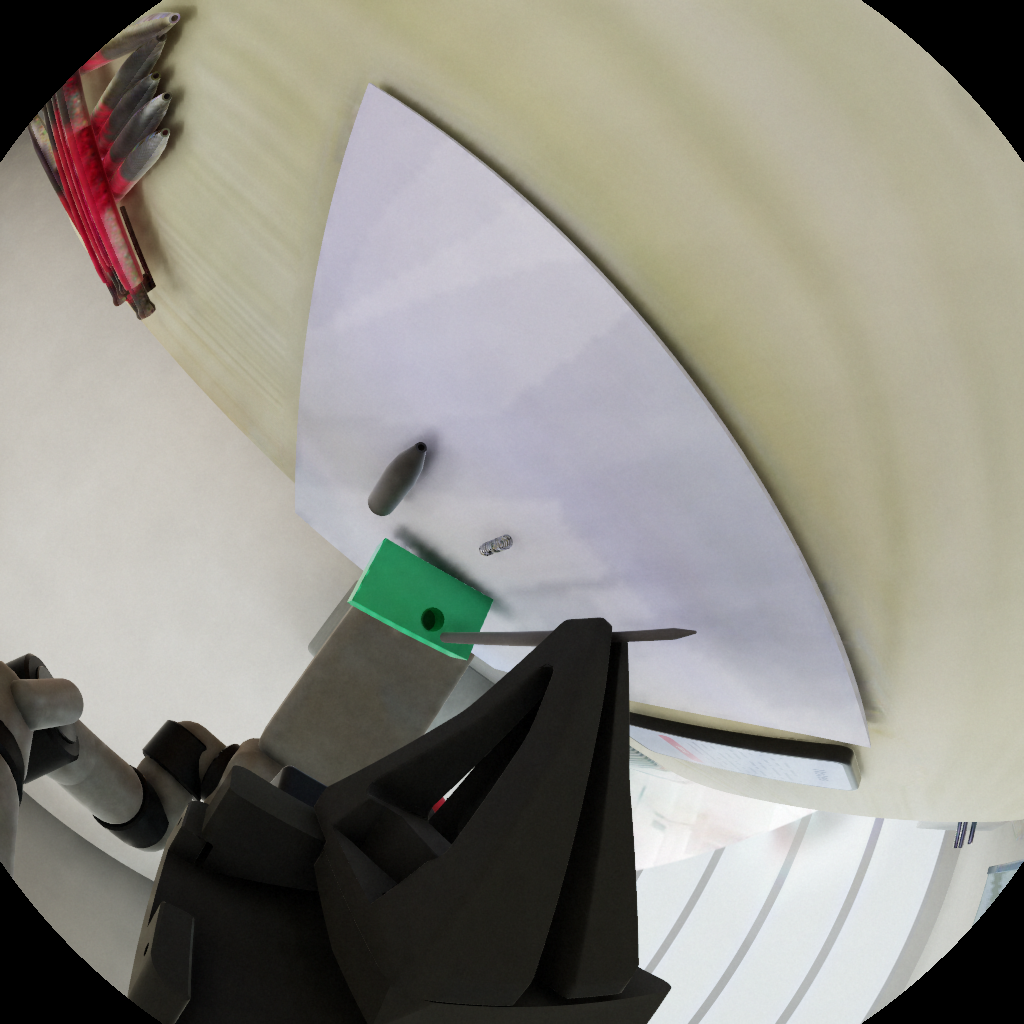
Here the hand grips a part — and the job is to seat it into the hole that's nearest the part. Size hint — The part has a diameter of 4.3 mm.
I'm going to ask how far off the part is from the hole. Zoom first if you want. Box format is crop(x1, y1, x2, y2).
crop(390, 570, 490, 670)
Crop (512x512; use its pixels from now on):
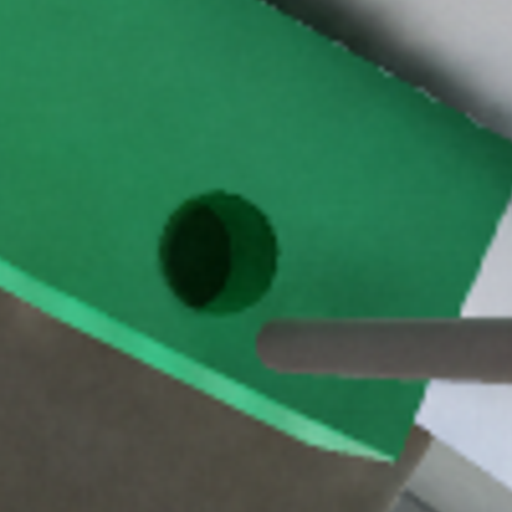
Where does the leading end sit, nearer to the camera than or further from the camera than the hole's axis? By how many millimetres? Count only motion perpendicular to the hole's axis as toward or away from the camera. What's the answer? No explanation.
Further, 2 mm
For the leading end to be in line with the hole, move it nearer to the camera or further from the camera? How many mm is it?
Nearer, 2 mm
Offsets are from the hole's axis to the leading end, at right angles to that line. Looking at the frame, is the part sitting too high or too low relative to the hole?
Too low
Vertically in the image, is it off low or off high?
Low
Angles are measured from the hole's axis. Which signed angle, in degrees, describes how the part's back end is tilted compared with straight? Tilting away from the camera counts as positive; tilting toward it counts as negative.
+5.7°
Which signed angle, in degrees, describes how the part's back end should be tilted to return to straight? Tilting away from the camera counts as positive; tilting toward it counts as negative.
-5.7°
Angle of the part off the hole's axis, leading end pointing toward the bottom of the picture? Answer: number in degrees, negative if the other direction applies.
0.9
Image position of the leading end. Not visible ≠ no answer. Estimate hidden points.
(281, 344)
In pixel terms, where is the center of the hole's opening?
(219, 253)
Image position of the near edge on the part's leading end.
(255, 343)
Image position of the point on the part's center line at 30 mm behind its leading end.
(469, 349)
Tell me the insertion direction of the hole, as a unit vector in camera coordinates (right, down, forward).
[-0.46, 0.24, 0.85]
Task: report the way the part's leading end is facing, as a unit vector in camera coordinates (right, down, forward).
[-0.55, 0.24, 0.80]
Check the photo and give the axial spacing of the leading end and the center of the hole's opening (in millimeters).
9 mm
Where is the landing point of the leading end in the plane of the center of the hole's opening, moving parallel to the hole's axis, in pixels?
(245, 341)
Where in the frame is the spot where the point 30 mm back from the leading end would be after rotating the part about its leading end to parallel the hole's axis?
(428, 356)
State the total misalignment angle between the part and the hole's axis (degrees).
5.7°
